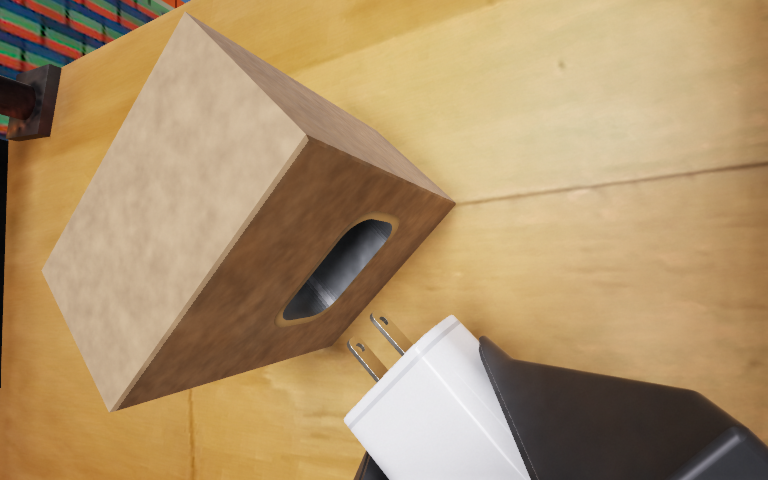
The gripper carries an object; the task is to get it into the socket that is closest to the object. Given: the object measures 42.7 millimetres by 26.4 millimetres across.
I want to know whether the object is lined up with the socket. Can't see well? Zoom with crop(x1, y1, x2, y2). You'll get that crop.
crop(130, 10, 600, 480)
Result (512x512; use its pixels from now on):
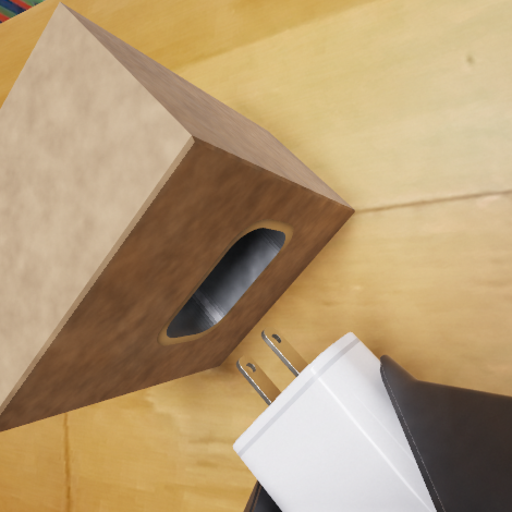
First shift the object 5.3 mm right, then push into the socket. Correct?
No. Tilt the object's rear end 4° to the near side, pivoting on its leading end. Roll it 9° clockwise, as seen from its rear end. Then make that move, and slide it straight in.
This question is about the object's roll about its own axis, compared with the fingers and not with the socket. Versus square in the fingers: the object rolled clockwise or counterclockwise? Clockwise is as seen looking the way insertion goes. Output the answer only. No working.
Counterclockwise
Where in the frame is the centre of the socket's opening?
[227, 285]
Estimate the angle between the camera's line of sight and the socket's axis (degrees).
67
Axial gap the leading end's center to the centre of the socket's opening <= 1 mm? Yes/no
No
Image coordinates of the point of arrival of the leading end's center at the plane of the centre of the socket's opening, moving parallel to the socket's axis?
[213, 296]
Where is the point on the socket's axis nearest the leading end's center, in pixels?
[267, 331]
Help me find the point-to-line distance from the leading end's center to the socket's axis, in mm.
5.3
